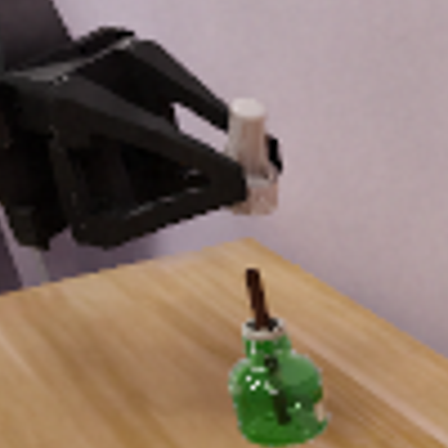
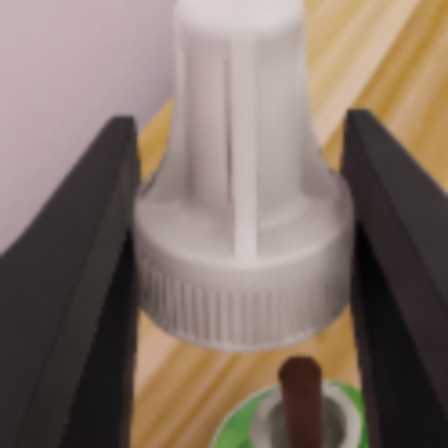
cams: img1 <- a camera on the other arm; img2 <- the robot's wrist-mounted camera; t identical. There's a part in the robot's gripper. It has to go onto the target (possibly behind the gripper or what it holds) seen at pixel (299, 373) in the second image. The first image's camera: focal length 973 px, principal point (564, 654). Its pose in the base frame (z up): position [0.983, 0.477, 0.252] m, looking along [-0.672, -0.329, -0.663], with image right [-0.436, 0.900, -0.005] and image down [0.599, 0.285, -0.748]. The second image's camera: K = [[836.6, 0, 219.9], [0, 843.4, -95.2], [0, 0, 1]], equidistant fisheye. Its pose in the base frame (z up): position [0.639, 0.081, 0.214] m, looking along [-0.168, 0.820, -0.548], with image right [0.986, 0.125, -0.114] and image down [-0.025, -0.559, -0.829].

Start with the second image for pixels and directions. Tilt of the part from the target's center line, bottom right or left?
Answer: left

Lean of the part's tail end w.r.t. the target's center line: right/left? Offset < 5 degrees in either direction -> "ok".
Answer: right

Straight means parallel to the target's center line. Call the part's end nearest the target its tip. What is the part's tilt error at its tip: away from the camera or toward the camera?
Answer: The tip is off by 20° toward the camera.
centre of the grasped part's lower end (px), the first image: (244, 197)
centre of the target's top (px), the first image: (251, 270)
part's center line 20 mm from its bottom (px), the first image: (246, 154)
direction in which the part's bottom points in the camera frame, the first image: [-0.30, 0.57, 0.76]
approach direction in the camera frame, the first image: [0.01, 0.75, 0.66]
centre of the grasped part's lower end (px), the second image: (244, 281)
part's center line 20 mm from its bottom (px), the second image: (242, 155)
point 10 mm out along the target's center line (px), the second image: (297, 347)
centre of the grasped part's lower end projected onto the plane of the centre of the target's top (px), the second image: (262, 374)
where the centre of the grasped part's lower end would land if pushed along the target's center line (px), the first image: (259, 266)

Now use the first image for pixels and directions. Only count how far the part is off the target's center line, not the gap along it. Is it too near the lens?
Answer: No

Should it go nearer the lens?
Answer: Yes
